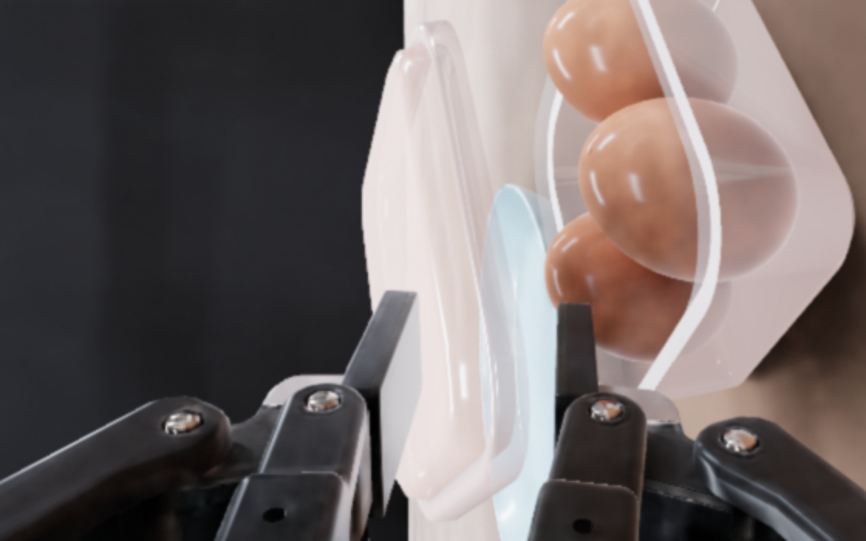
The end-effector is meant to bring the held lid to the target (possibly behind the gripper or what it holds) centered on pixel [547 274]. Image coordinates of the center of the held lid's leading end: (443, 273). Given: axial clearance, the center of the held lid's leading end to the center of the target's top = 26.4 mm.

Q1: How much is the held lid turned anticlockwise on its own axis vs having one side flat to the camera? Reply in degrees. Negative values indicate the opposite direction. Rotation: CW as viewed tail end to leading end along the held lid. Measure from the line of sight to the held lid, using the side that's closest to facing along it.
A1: +20.1
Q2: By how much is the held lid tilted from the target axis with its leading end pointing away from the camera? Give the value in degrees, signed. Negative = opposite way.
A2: +6.1
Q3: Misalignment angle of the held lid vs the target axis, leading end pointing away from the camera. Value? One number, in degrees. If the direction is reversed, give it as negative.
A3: +6.1
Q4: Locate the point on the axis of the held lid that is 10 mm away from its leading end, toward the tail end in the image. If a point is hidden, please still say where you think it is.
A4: (403, 278)
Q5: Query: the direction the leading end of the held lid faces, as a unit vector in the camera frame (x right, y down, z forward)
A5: [0.94, -0.03, 0.34]
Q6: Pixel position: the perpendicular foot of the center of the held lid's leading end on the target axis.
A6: (443, 280)
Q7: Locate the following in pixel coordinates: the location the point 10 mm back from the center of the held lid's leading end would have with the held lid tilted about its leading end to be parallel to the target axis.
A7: (402, 275)
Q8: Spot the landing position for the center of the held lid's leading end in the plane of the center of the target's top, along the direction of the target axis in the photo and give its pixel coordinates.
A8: (546, 267)
